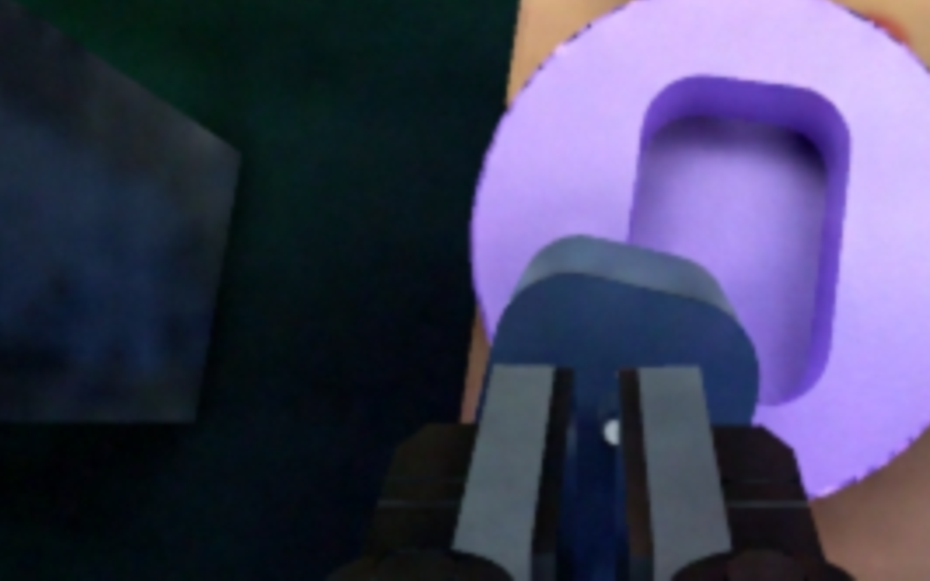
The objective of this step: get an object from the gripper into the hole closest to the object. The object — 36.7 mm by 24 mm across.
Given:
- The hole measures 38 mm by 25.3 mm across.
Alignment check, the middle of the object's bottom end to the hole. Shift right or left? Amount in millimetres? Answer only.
15.6 mm right

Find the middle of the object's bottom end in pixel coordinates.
(600, 403)

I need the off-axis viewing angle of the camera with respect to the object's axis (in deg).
9

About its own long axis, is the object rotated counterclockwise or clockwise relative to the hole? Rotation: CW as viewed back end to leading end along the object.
clockwise

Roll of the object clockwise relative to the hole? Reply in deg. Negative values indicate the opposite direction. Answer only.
6

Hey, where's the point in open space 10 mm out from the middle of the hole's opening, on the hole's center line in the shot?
(739, 228)

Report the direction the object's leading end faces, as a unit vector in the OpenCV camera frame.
[-0.03, 0.04, 1.00]

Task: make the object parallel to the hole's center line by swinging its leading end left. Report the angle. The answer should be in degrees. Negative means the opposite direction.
-1

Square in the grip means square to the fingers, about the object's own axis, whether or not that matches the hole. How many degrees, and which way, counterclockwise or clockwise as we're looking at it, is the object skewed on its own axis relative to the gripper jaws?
13 degrees clockwise

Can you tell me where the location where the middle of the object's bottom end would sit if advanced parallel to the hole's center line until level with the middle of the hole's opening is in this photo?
(601, 404)

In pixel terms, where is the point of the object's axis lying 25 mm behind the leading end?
(598, 444)

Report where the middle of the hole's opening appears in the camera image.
(734, 237)

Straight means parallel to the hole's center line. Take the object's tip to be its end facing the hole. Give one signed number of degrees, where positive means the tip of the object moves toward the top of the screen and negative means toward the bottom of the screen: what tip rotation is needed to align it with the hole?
-10

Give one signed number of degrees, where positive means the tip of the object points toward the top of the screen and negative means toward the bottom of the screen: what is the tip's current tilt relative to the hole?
10

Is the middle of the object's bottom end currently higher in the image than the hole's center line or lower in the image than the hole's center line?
lower

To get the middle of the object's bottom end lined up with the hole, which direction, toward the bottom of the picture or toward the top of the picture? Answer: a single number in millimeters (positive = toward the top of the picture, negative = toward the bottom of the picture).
19.4

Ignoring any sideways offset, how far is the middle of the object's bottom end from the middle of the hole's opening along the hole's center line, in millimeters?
Can't tell exactly when looking along the axis: probably 0 to 12 mm. A look from the side would settle it.
